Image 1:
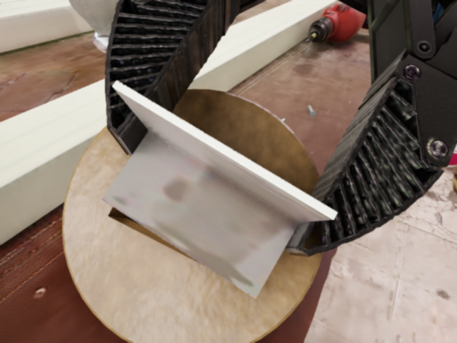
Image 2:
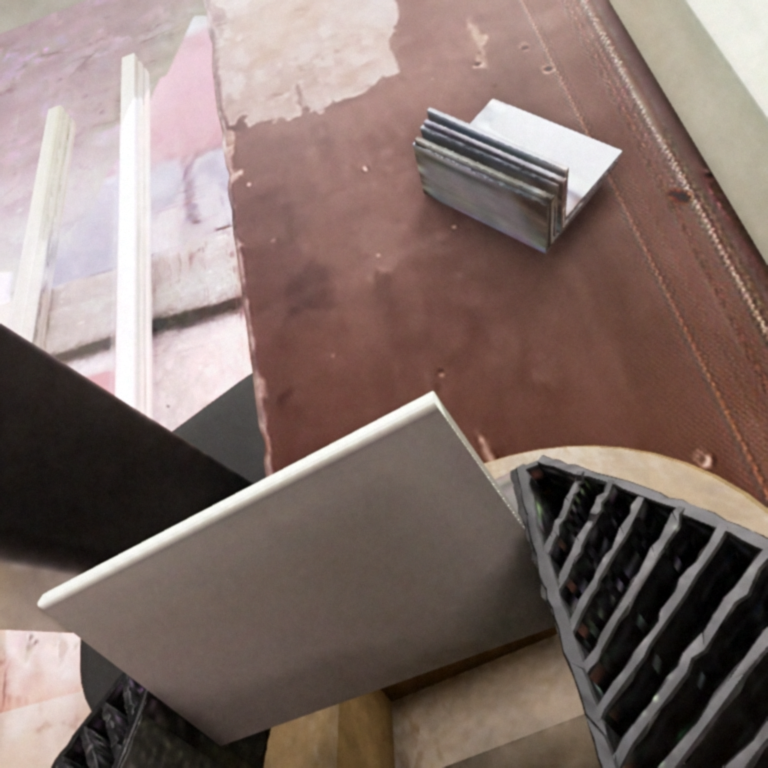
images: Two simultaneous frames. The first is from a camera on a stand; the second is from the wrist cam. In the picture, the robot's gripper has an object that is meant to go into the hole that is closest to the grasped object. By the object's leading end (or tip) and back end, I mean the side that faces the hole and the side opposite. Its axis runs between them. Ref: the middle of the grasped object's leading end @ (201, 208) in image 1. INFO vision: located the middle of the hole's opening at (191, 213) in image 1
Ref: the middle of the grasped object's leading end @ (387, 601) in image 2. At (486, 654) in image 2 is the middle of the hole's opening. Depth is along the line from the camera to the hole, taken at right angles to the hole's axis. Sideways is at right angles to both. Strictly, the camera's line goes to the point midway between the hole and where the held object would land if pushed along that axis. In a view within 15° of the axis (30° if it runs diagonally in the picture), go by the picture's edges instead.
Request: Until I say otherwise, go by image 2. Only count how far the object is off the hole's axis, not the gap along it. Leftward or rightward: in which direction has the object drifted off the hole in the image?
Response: Leftward

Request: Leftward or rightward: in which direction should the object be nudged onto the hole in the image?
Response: Rightward

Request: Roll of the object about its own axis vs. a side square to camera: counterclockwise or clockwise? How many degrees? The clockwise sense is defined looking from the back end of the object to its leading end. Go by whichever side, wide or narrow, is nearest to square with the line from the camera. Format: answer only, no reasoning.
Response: clockwise, 34.0°

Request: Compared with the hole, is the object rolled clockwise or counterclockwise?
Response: clockwise

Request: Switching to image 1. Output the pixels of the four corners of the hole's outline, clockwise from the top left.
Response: (144, 147), (276, 209), (242, 285), (107, 216)

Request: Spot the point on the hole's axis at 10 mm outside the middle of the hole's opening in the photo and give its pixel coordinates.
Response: (186, 211)

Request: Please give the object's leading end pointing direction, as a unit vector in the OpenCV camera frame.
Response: [0.00, 0.17, 0.98]

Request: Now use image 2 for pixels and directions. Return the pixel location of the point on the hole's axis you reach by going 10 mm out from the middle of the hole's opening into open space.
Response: (460, 619)

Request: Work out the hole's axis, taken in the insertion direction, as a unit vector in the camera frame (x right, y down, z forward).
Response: [0.49, 0.77, 0.40]

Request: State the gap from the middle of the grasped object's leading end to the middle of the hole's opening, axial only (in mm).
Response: 23 mm

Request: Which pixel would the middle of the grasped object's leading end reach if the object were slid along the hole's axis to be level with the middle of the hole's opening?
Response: (453, 685)

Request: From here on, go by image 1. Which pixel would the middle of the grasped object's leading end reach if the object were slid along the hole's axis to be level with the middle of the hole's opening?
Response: (210, 213)

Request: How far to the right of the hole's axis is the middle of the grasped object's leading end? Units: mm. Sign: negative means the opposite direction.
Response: 8

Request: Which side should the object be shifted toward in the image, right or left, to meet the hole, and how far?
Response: Left, 8 mm
